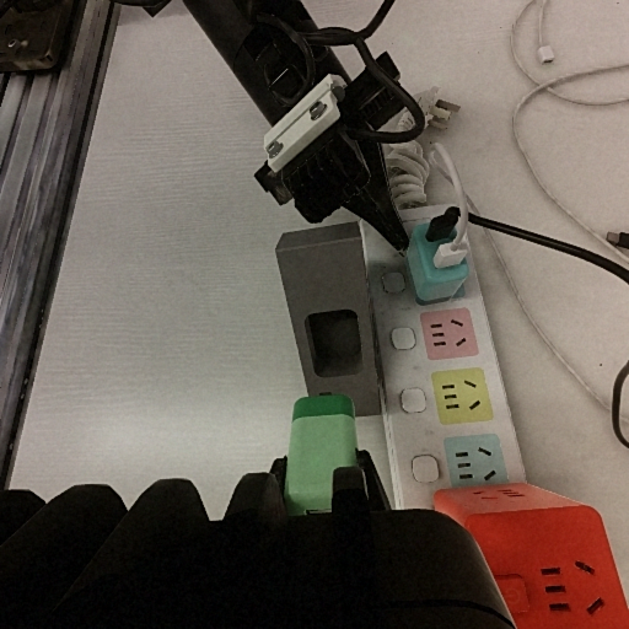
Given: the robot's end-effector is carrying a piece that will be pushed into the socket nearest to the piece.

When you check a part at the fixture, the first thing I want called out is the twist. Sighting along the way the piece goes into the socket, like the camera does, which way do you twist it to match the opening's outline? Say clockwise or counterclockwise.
counterclockwise
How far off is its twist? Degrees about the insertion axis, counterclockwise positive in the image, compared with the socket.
-3
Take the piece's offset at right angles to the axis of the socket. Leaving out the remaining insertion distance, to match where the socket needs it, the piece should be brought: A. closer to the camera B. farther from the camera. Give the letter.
A
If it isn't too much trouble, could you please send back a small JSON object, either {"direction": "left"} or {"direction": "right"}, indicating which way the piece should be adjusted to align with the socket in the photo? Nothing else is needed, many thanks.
{"direction": "right"}
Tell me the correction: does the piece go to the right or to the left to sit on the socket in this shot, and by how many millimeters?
To the right, 4 millimeters
